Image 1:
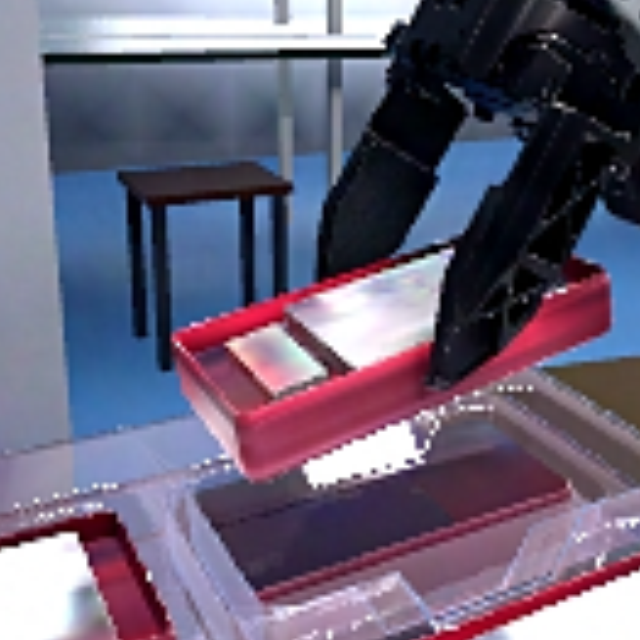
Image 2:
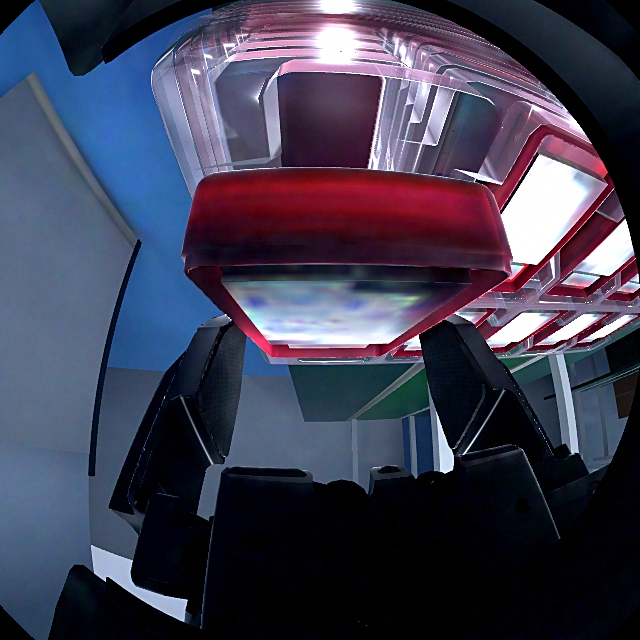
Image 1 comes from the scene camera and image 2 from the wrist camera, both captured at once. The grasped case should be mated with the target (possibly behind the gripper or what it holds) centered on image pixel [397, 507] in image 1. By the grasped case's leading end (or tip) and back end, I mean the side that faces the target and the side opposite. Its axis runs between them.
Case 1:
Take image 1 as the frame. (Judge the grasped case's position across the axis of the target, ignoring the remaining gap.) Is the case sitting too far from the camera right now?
No
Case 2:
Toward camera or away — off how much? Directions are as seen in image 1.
1.9 mm toward the camera.
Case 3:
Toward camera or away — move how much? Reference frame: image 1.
1.9 mm away from the camera.
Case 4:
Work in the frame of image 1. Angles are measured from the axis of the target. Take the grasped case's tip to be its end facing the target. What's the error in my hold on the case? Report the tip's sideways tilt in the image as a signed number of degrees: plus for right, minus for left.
8.8°
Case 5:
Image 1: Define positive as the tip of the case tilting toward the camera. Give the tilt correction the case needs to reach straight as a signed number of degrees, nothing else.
5.3
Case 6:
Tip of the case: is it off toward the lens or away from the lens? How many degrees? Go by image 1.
Away from the lens, 5.3°
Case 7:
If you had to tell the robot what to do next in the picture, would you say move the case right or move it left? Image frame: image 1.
I'd say move it left.
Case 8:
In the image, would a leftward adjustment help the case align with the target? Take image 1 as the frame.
Yes
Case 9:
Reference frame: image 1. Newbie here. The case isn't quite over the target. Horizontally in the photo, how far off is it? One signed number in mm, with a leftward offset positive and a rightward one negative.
-0.8 mm
